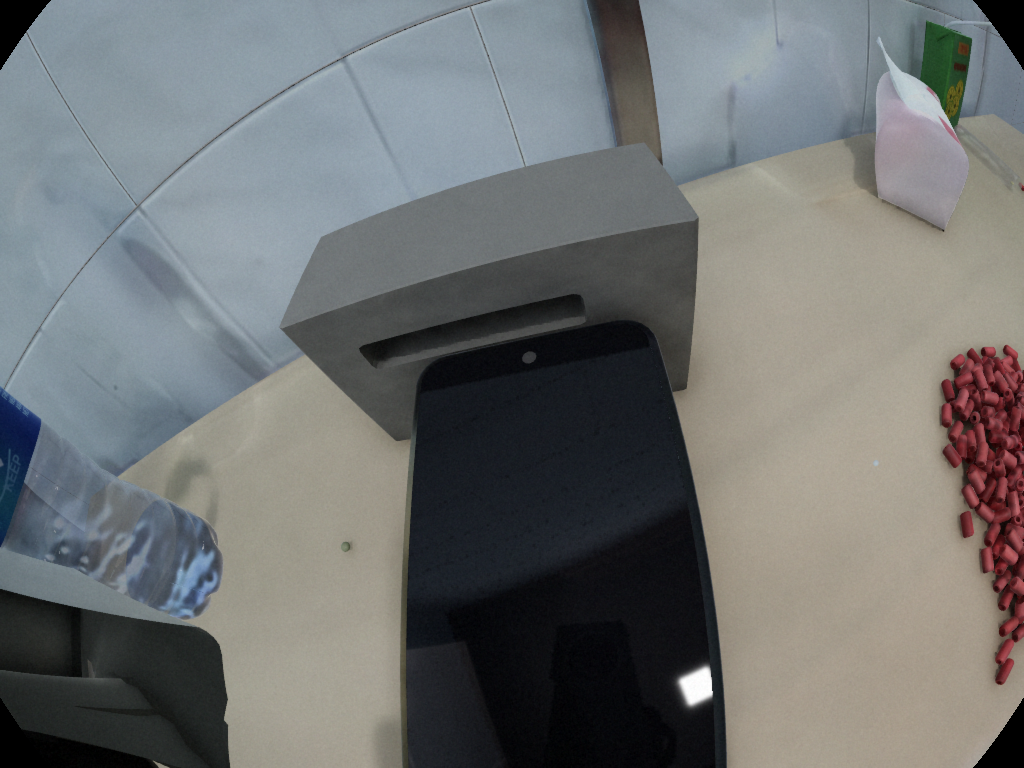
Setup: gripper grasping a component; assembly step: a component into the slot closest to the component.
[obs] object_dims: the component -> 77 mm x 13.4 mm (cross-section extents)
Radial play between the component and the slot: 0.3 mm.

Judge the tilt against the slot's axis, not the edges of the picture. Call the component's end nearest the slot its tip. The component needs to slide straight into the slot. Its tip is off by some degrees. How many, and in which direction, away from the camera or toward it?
2.0 degrees, toward the camera.
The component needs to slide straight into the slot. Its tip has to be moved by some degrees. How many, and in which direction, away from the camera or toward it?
2.0 degrees, away from the camera.
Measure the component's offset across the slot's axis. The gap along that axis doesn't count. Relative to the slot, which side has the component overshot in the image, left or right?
Right
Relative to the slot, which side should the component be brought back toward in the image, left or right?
Left
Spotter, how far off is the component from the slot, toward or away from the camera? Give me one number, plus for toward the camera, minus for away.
-2.3 mm
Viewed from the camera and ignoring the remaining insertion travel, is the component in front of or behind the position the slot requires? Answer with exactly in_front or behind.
behind
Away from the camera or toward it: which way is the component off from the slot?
away
